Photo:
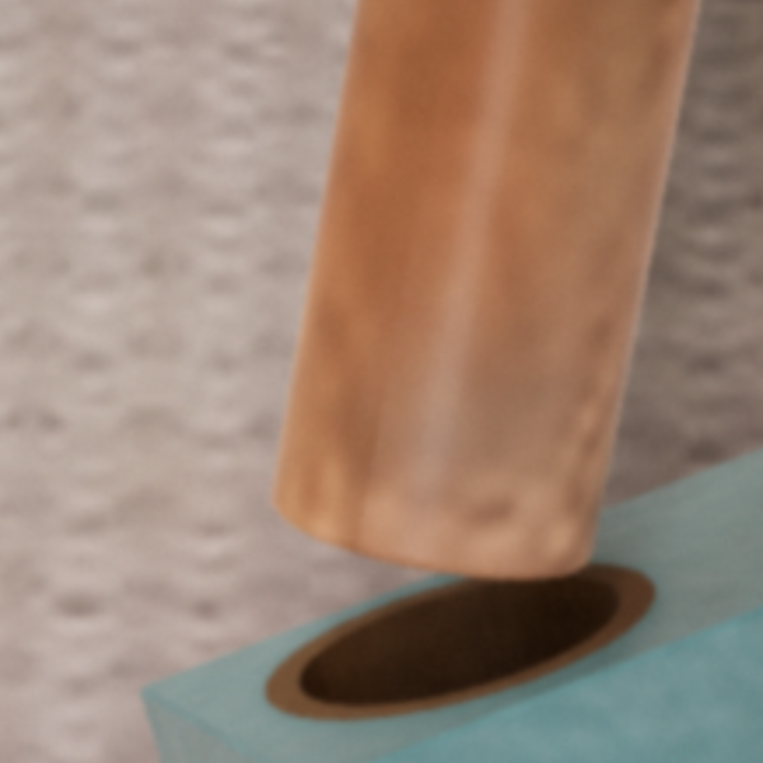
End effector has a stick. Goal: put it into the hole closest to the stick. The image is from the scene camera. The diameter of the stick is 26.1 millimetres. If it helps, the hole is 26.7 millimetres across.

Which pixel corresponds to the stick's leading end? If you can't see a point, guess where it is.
(430, 533)
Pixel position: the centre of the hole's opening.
(459, 639)
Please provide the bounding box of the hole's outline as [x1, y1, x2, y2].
[299, 576, 619, 705]
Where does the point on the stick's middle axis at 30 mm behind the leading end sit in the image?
(497, 165)
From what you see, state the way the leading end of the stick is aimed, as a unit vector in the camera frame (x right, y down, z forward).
[-0.17, 0.94, 0.30]
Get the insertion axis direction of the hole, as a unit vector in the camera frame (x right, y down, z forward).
[0.26, 0.91, 0.33]
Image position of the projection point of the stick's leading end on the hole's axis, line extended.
(430, 535)
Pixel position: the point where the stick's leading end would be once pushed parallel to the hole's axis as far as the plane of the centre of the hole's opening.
(458, 638)
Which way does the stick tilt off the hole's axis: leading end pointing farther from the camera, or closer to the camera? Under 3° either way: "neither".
neither
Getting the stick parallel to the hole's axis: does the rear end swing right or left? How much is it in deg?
Left, 25.2°
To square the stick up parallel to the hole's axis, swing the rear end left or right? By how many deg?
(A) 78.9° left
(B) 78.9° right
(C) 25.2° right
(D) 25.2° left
D
